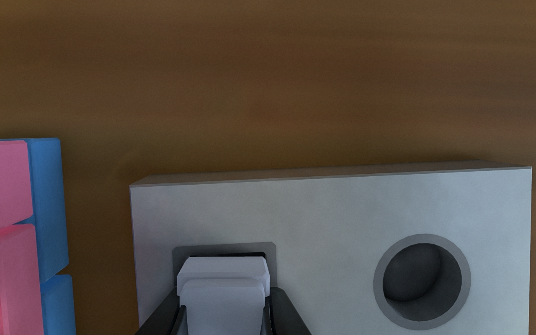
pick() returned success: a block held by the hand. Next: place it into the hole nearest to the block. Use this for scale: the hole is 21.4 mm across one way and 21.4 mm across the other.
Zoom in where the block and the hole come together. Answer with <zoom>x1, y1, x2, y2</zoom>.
<zoom>160, 165, 330, 335</zoom>
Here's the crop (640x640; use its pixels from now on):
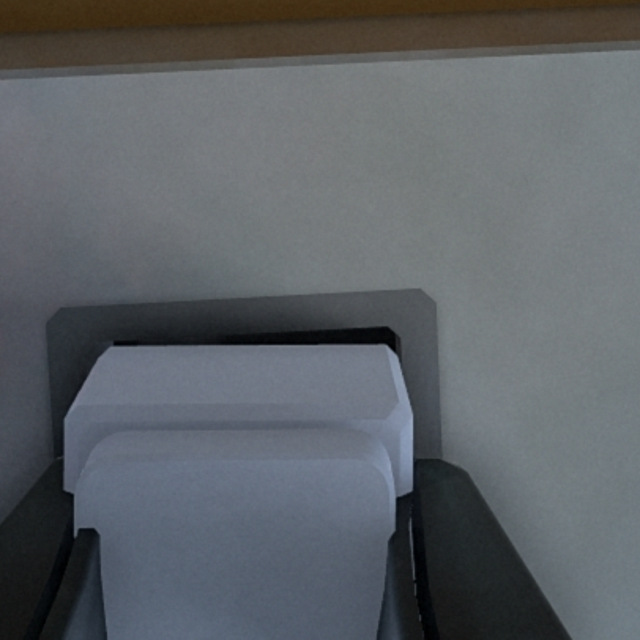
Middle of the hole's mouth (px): (251, 486)
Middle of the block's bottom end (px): (247, 492)
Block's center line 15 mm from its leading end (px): (238, 574)
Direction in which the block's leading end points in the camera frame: [-0.07, -0.01, 1.00]
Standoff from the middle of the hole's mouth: 1.8 mm
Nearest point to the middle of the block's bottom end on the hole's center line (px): (249, 496)
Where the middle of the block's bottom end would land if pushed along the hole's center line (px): (249, 481)
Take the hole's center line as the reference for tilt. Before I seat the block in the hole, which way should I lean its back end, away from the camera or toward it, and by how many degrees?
Away from the camera, by 5 degrees.
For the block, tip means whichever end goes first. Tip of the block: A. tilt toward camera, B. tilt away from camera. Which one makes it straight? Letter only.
A
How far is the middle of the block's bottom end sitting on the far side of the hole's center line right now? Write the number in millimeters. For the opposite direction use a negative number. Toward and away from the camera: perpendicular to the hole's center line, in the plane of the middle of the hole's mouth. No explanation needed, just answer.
-0.3
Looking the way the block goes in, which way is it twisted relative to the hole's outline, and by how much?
Clockwise, 3°
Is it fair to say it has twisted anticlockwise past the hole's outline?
No
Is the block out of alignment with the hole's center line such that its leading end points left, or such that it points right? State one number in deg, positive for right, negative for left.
0
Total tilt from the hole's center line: 5°
